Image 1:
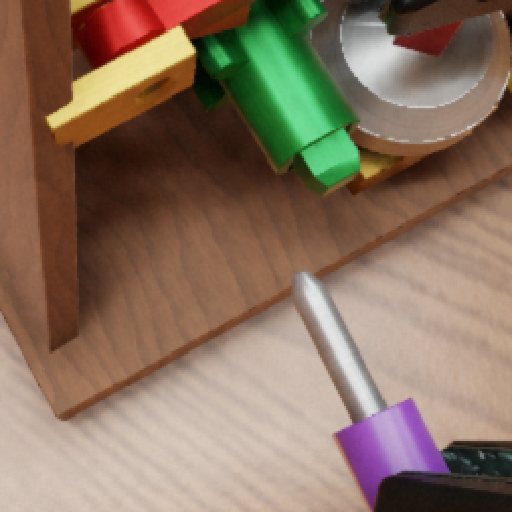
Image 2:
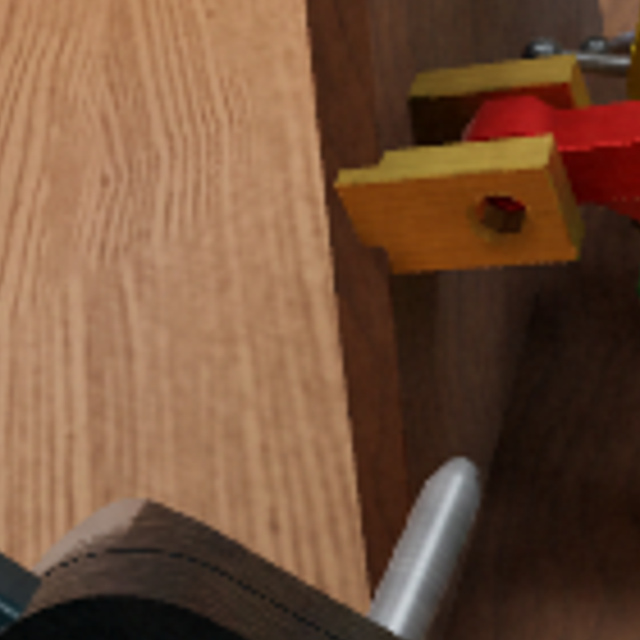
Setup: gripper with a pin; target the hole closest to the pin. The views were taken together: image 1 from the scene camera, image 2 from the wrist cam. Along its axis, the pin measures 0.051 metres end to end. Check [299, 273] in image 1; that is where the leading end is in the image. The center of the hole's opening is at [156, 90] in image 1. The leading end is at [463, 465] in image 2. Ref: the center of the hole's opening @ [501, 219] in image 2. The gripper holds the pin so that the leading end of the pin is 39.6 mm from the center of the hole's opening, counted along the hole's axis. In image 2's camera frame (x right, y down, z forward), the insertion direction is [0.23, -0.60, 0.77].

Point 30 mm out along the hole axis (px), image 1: [245, 237]
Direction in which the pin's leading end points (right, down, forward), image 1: [-0.39, -0.87, 0.30]
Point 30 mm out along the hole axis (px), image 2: [447, 403]
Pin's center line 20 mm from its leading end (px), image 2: [398, 620]
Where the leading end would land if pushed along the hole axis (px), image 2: [532, 210]
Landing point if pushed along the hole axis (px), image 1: [178, 76]
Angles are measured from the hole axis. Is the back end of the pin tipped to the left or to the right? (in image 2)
left
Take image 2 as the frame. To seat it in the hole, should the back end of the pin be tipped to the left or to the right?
right
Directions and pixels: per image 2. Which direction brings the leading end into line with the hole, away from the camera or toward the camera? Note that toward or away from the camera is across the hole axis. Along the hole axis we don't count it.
Away
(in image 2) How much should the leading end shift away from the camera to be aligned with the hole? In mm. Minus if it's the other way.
2.9
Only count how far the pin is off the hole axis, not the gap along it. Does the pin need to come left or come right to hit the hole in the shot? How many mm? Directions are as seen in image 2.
Left, 3.5 mm
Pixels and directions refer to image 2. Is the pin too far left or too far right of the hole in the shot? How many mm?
Right, 3.5 mm
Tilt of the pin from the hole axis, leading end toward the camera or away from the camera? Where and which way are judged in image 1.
Away
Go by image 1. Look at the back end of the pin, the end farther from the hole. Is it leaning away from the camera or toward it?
Toward it
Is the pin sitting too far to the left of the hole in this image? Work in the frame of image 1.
No
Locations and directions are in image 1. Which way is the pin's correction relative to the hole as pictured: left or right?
Left
